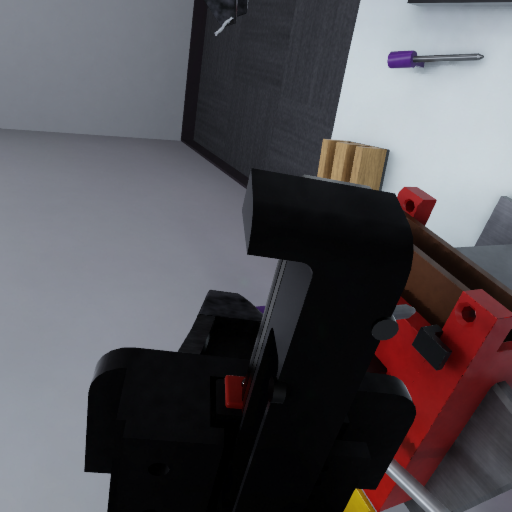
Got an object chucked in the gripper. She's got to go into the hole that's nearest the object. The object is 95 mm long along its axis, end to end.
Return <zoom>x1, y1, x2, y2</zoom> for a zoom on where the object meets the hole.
<zoom>360, 250, 510, 400</zoom>
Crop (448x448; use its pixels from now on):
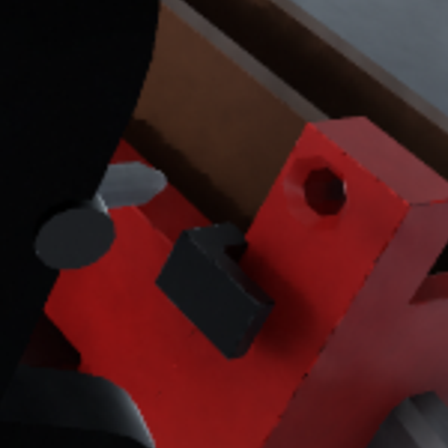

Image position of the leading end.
(161, 180)

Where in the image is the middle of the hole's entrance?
(315, 193)

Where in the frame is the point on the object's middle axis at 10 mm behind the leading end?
(108, 186)

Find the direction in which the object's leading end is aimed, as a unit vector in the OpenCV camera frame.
[0.89, -0.04, 0.45]

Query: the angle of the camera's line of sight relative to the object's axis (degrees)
45 degrees

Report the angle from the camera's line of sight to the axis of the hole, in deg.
39 degrees

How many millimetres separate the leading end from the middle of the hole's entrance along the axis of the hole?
34 mm

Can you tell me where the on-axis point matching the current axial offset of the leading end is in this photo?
(156, 218)

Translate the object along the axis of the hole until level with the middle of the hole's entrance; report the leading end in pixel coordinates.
(321, 157)

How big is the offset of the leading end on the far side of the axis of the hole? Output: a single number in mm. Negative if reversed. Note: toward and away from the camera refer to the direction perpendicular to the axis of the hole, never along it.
-2

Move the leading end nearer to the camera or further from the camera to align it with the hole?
further
